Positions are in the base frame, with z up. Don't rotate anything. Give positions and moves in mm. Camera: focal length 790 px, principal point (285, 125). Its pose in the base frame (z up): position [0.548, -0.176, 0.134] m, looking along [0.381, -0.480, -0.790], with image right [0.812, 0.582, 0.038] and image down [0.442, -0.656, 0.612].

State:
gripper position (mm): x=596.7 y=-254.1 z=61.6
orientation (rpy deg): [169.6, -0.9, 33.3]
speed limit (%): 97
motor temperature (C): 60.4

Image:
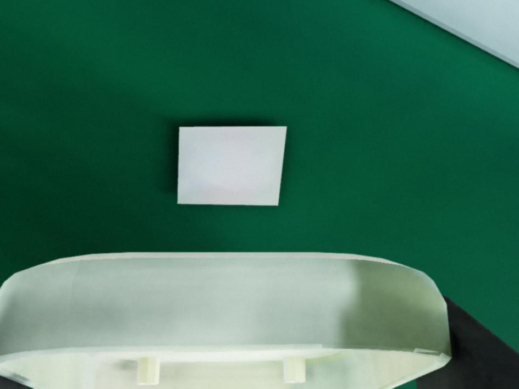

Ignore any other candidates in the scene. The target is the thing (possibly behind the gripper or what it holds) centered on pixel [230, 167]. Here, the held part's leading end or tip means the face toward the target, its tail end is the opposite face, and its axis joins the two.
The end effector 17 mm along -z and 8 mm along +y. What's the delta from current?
x=0.0 y=8.0 z=-17.0
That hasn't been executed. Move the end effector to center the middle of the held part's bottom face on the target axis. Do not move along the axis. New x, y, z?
x=601.0 y=-260.0 z=61.6
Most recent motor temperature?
60.4 C
